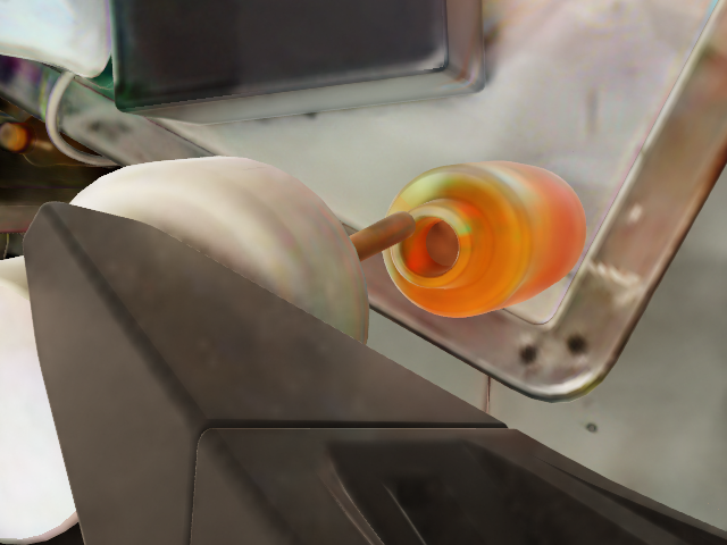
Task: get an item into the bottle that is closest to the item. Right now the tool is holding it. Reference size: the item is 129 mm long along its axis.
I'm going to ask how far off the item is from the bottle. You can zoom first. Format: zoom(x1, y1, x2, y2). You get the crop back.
zoom(330, 140, 490, 300)
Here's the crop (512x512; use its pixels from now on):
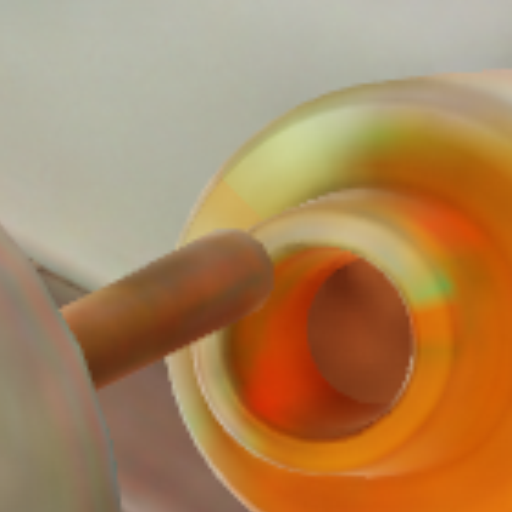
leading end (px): (233, 272)
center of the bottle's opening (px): (317, 342)
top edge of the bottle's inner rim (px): (303, 244)
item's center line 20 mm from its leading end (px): (152, 306)
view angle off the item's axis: 17°
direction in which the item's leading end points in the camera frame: [0.31, -0.17, 0.93]
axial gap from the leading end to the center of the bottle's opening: 4.3 mm
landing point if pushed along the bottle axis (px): (253, 270)
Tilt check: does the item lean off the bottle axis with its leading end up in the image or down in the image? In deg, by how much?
5° up
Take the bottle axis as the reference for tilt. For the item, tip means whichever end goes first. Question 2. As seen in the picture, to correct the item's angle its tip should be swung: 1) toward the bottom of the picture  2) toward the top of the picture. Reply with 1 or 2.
1
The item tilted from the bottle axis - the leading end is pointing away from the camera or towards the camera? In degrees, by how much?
5° away
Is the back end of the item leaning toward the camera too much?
Yes
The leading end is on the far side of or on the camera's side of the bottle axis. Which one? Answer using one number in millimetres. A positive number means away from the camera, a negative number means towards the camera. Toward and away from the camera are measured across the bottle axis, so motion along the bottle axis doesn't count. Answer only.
+4.2
